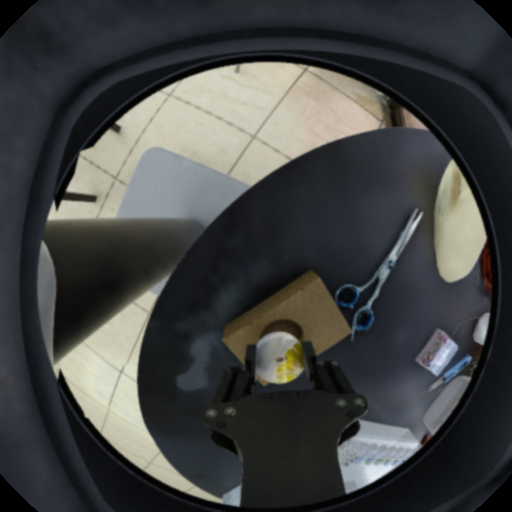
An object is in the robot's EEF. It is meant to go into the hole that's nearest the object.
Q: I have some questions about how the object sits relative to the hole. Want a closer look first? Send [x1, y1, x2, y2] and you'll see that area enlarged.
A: [240, 300, 340, 400]
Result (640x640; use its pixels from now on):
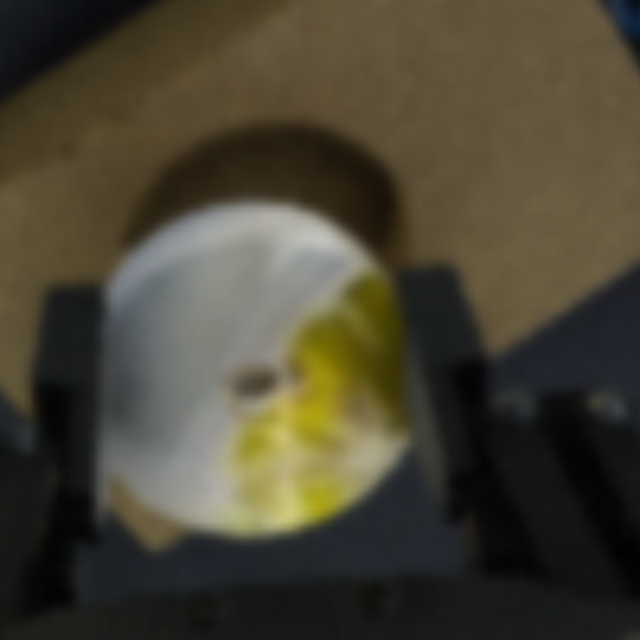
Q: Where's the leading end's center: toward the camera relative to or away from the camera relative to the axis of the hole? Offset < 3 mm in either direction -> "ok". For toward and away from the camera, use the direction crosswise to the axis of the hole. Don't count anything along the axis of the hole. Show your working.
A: Leading end at [247, 346], hole at [269, 251]
Gap along the axis ≈ 19.5 mm
Pushed straight in, it lands at [232, 274]
Its miss has a component of 13.1 px away from the camera
Scale that way ≈ 5.83 px/mm
Offset = 13.1 / 5.83 = 2.2 mm
Final answer: ok
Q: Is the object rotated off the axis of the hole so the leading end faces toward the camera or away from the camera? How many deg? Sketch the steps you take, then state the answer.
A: If it were straight, the object would be seen about 34° from end-on
It's seen about 19° from end-on
Its back end leans 34 - 19 = 15° toward the camera, so its leading end points away from the camera
Final answer: 15° away
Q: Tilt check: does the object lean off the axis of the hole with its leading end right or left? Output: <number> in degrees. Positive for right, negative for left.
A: 0
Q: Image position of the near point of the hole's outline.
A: [239, 125]
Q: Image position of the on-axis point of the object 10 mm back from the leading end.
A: [252, 371]
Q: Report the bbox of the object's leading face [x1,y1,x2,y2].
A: [93, 200, 399, 481]
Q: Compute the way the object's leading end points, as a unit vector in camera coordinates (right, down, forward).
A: [0.04, 0.10, 0.99]
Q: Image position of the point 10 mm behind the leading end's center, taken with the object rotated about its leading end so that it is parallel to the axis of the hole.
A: [256, 388]
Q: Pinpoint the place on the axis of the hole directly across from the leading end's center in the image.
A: [288, 322]
